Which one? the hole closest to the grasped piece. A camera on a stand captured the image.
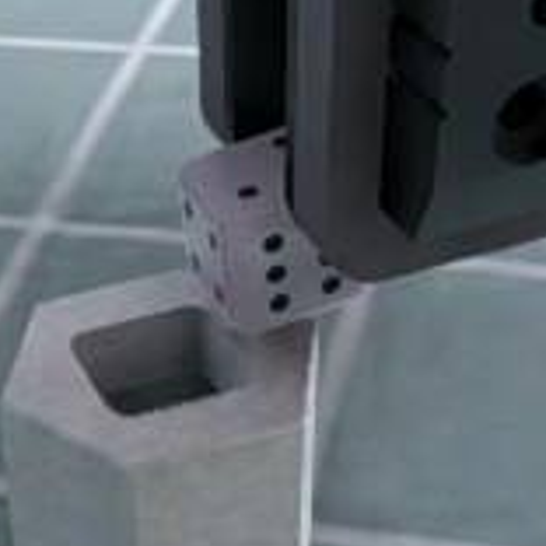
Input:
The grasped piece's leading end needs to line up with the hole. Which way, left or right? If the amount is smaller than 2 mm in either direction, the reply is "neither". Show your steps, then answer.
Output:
Bottom at (278, 287), hole at (160, 358)
Gap along the axis ≈ 2.2 mm
Pushed straight in, it lands at (277, 309)
Its miss has a component of 116.9 px right
Scale that way ≈ 12.78 px/mm
Offset = 116.9 / 12.78 = 9.1 mm
Final answer: Left
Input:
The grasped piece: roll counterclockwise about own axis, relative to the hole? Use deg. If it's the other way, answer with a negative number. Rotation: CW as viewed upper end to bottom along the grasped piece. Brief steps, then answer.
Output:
Across its bottom, its midline runs from (211, 309) to (343, 264)
Matched to the hole, that would run from (212, 310) to (343, 264)
So it's rolled about 1° clockwise
Final answer: -1
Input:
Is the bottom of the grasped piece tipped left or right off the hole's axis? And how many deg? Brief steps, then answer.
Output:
Bottom at (278, 287)
10 mm back along its center line: (267, 181)
If it were straight, that would be at (280, 177)
The difference has a component of 13.6 px left
At about 13.45 px/mm, that's 13.6 / 13.45 = 1.0 mm
Its upper end leans asin(1.0 / 10) = 6° that way, so its bottom points right
Final answer: Right, 6°
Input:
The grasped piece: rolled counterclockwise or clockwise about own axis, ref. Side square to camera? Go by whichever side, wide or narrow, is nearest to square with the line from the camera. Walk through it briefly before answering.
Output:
Across its bottom, its midline runs from (211, 309) to (343, 264)
Square to the camera, that would run from (206, 295) to (350, 278)
So it's rolled about 20° counterclockwise
Final answer: Counterclockwise
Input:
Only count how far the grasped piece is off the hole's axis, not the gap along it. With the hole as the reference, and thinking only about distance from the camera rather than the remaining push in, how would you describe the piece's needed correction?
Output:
Closer to the camera
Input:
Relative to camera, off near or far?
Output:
Far
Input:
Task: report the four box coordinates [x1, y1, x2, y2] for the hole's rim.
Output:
[62, 301, 265, 421]
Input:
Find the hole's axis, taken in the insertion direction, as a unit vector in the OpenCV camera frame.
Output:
[0.12, 0.78, 0.61]
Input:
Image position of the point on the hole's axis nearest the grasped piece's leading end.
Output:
(160, 336)
